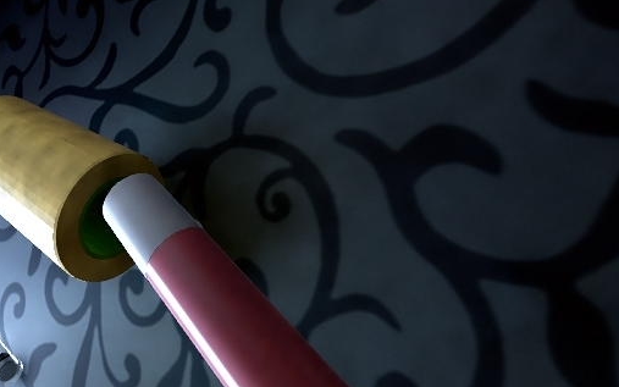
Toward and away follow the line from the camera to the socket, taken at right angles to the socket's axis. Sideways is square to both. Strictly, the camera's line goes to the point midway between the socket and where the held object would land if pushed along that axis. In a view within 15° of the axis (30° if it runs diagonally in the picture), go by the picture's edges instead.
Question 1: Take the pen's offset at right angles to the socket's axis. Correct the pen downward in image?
Yes

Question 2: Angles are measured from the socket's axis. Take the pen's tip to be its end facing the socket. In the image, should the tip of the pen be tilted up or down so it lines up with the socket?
down

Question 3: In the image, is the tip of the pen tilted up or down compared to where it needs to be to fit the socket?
up

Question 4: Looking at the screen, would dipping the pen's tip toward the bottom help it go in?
Yes

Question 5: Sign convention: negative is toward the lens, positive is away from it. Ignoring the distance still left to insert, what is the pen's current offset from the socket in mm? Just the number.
-10.0
